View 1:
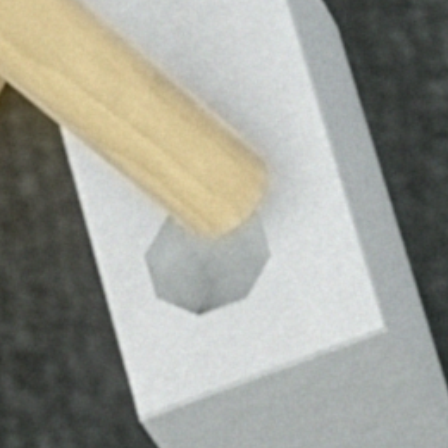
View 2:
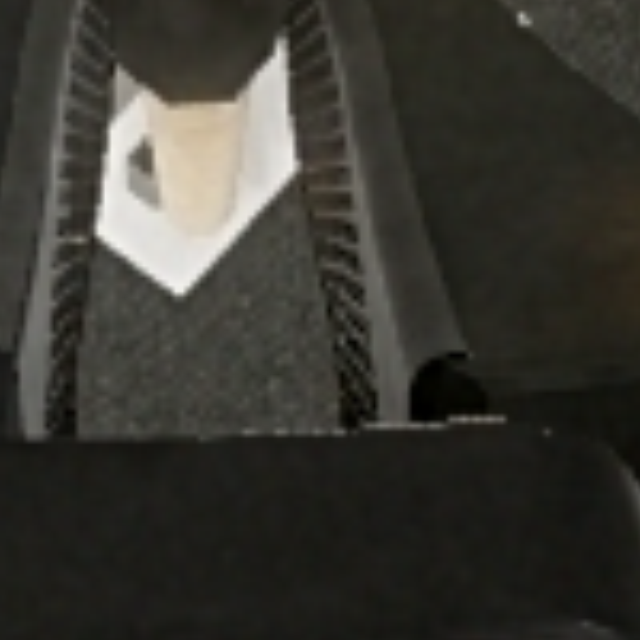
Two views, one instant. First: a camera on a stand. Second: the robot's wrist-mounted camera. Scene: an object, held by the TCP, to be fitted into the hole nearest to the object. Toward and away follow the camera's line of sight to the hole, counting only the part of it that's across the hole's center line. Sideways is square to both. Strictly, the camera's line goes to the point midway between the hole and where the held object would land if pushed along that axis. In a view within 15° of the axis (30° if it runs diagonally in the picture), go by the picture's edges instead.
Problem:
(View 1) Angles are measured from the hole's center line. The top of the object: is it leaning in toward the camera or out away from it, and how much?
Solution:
Out away from the camera, 23 degrees

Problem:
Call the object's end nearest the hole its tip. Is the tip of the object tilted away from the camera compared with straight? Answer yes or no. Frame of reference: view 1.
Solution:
no

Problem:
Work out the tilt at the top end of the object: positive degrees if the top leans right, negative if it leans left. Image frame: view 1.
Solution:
-14°

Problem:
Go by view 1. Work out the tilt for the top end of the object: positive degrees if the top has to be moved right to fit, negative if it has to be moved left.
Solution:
+14°

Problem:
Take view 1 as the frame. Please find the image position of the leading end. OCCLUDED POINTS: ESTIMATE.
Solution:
[232, 197]

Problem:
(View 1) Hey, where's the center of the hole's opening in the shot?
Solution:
[207, 255]

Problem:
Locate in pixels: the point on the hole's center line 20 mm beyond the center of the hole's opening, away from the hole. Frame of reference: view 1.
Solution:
[150, 168]

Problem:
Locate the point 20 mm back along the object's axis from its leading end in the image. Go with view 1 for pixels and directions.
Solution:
[105, 91]

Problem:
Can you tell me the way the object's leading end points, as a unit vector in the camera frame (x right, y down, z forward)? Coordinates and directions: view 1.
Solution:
[0.67, 0.52, 0.53]

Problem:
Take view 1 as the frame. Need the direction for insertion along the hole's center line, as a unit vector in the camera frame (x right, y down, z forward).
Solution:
[0.35, 0.43, 0.84]

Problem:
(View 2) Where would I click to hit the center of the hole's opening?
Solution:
[166, 170]

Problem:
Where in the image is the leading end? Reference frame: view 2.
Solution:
[199, 205]

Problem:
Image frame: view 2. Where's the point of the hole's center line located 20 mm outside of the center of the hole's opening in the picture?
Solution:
[172, 213]

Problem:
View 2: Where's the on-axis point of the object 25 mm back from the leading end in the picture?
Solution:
[198, 184]

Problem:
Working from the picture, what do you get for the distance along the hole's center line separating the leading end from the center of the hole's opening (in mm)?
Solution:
8.1

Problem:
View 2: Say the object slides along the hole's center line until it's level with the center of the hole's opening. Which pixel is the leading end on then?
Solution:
[195, 188]

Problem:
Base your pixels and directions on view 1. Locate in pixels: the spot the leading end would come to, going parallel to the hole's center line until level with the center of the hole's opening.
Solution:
[254, 232]

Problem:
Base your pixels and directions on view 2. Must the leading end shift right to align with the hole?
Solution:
No
